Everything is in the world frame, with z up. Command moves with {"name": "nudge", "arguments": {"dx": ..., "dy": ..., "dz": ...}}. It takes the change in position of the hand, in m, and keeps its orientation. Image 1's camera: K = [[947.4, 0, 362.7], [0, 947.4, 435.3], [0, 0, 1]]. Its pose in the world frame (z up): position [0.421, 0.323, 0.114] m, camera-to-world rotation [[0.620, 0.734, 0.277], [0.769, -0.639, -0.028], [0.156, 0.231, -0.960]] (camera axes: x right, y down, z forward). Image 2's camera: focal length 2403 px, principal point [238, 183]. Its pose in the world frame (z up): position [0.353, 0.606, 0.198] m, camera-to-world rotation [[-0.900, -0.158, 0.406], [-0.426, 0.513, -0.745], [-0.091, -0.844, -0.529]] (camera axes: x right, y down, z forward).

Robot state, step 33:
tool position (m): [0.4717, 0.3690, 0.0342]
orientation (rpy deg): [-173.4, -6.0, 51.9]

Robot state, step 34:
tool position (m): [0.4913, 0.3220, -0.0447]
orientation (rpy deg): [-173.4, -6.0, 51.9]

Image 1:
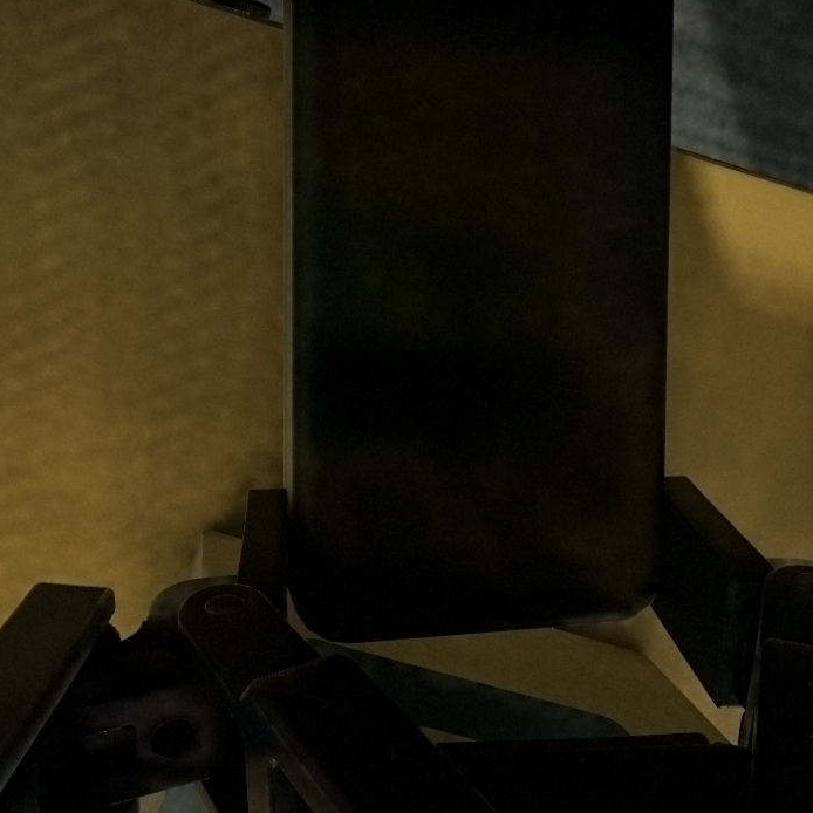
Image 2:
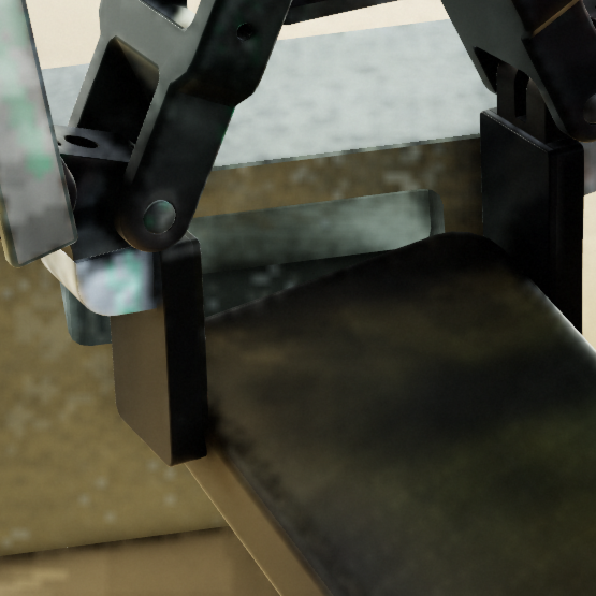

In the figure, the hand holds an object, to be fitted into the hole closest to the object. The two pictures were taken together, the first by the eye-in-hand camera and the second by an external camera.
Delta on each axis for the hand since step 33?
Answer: [0.0196, -0.0470, -0.0789]
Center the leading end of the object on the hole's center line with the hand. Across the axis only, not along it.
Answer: {"name": "nudge", "arguments": {"dx": 0.0074, "dy": 0.0045, "dz": 0.0009}}
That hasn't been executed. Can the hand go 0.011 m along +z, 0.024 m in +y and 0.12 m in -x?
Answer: {"name": "nudge", "arguments": {"dx": -0.1200, "dy": 0.0240, "dz": 0.0110}}
